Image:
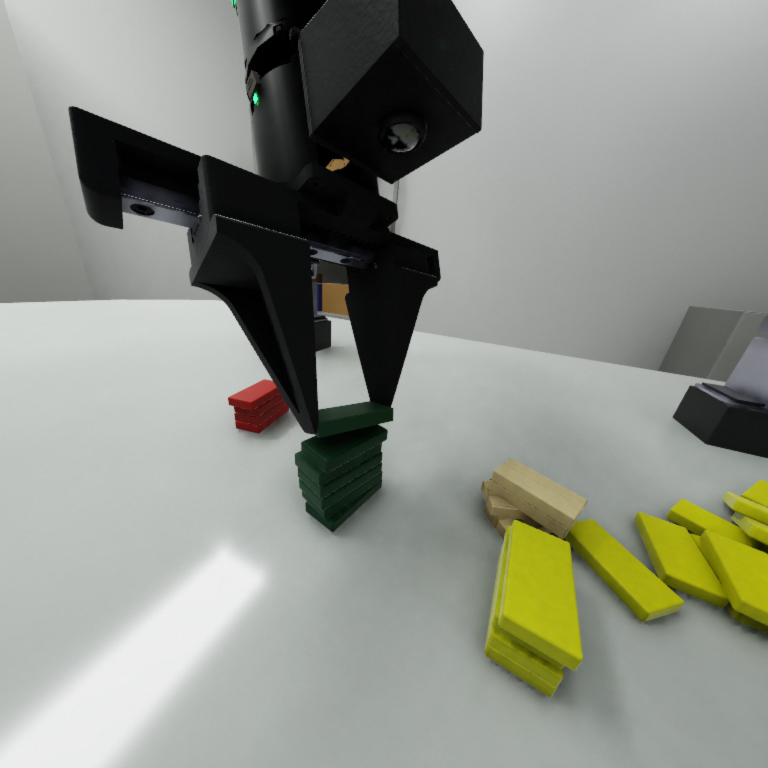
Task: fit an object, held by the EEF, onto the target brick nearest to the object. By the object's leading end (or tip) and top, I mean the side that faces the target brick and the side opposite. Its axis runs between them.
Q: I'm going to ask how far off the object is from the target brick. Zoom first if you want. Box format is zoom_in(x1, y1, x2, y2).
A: zoom_in(250, 370, 390, 510)
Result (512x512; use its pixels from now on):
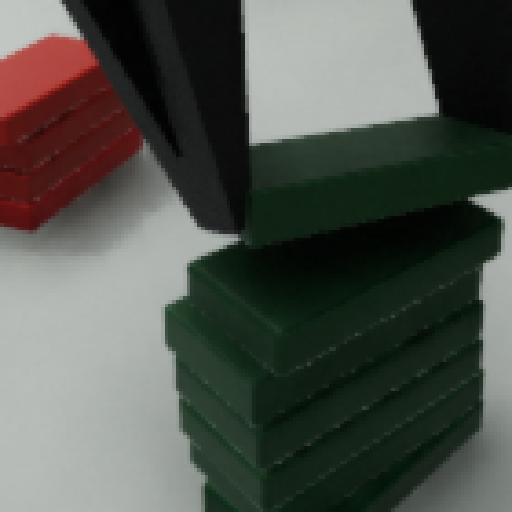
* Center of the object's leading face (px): (361, 195)
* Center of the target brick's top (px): (355, 237)
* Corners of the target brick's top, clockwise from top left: (181, 260), (410, 163), (509, 217), (280, 338)
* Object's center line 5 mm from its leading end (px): (360, 160)
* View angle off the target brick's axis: 57.1°
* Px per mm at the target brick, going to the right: 7.0
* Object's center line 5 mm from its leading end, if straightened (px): (362, 163)
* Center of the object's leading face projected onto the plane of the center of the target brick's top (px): (359, 238)
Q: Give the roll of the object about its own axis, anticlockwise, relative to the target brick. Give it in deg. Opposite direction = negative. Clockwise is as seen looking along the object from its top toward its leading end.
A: -10.9
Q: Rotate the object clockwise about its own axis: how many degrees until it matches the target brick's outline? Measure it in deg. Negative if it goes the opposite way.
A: -10.9
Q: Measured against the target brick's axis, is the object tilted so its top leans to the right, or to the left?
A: Left
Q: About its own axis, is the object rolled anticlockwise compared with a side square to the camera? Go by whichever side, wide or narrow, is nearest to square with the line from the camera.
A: Yes
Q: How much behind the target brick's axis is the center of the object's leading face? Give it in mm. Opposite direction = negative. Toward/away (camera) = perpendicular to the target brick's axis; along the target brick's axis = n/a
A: -0.1
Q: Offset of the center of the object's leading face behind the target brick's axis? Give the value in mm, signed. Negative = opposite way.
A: -0.1
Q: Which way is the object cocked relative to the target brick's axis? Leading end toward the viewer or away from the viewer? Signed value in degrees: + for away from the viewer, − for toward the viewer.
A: -13.0
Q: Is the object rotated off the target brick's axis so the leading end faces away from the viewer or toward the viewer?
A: Toward
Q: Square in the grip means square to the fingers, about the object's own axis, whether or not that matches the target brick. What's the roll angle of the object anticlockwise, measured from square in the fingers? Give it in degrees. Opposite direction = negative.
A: -6.2
